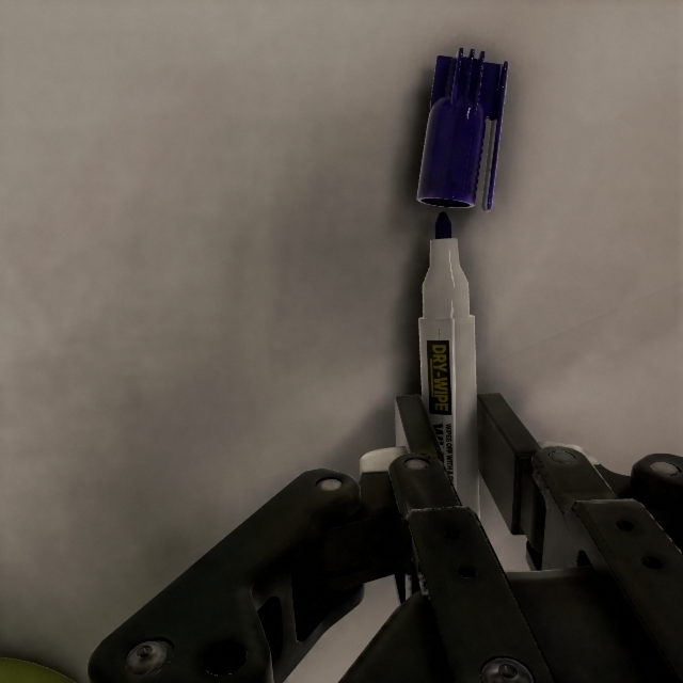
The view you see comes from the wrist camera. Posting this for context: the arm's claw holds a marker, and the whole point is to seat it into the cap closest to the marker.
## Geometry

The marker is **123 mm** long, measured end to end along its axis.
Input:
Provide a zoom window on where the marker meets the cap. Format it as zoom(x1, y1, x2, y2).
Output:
zoom(370, 170, 510, 310)
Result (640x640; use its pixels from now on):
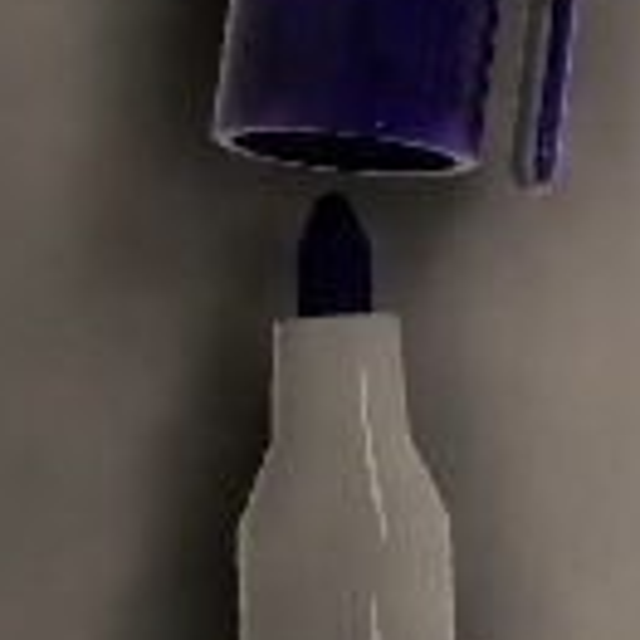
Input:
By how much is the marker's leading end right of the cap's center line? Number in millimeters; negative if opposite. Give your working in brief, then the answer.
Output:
Leading end at [331, 190], cap at [343, 151]
Gap along the axis ≈ 2.3 mm
Pushed straight in, it lands at [337, 150]
Its miss has a component of 6.4 px left
Scale that way ≈ 17.2 px/mm
Offset = 6.4 / 17.2 = 0.4 mm
Answer: -0.4
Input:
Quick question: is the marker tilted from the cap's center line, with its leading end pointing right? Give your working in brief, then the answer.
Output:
Leading end at [331, 190]
20 mm back along its center line: [343, 531]
If it were straight, that would be at [282, 529]
The difference has a component of 60.4 px right
At about 16.99 px/mm, that's 60.4 / 16.99 = 3.6 mm
Its tail end leans asin(3.6 / 20) = 10° that way, so its leading end points left
Answer: No
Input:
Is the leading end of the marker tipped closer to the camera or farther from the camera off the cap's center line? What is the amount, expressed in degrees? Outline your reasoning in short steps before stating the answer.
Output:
If it were straight, the marker would be seen about 82° from end-on
It's seen about 84° from end-on
Its tail end leans 84 - 82 = 2° farther from the camera, so its leading end points closer to the camera
Answer: Closer, 2°
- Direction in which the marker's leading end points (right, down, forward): [-0.05, -0.99, -0.10]
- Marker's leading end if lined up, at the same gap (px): [337, 191]
